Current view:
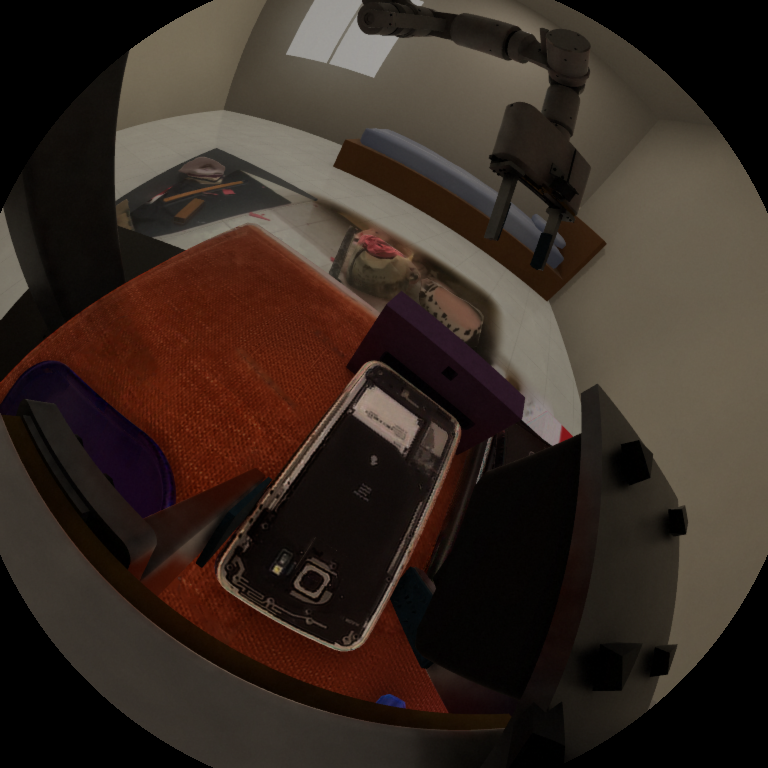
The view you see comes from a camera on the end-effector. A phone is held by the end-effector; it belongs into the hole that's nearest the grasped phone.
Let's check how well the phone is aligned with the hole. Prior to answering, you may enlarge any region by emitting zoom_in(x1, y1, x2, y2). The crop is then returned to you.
zoom_in(130, 250, 600, 720)
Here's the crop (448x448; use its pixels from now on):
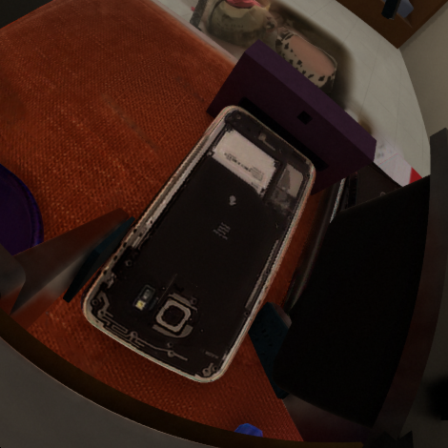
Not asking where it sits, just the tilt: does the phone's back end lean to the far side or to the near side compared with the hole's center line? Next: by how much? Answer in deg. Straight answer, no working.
Far side, 3°
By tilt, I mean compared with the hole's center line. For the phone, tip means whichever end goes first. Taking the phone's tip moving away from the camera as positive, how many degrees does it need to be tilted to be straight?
3°
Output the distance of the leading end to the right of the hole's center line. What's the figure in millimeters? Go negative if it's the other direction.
-5.3
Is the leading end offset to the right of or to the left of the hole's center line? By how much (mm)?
Left, 5.3 mm
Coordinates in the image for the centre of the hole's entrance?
[284, 135]
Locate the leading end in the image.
[274, 136]
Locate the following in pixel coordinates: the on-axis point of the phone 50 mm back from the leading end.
[239, 199]
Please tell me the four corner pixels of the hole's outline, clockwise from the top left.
[243, 95], [330, 166], [319, 172], [236, 104]
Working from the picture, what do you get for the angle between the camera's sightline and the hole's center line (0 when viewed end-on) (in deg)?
45°
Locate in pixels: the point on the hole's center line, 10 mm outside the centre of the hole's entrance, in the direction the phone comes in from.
[278, 145]
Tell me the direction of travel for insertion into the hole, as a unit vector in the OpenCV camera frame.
[0.44, -0.60, 0.67]
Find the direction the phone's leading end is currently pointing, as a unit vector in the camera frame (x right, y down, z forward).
[0.44, -0.64, 0.63]
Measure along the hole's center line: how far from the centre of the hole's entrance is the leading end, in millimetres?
6.8 mm
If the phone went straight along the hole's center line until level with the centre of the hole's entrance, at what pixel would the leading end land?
[278, 130]
